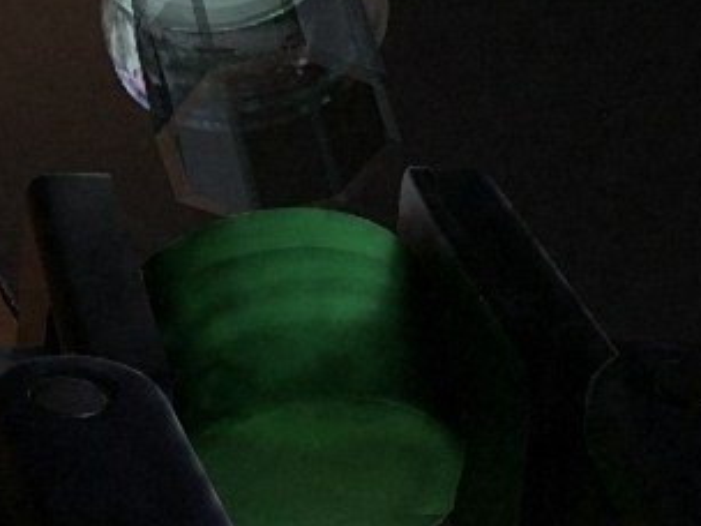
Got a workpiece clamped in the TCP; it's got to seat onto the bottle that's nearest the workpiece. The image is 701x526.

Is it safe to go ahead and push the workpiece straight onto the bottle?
No. Swing the workpiece's rear end 3° right and 3° towards the camera, pivoting on its leading end. Move the workpiece 4.3 mm right and 2.5 mm towards the camera. Then guide it straight on.
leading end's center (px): (268, 304)
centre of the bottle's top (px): (280, 138)
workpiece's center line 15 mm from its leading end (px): (299, 467)
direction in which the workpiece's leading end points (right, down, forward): [-0.04, -0.69, 0.72]
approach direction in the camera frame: [-0.07, -0.64, 0.76]
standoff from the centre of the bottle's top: 14.9 mm
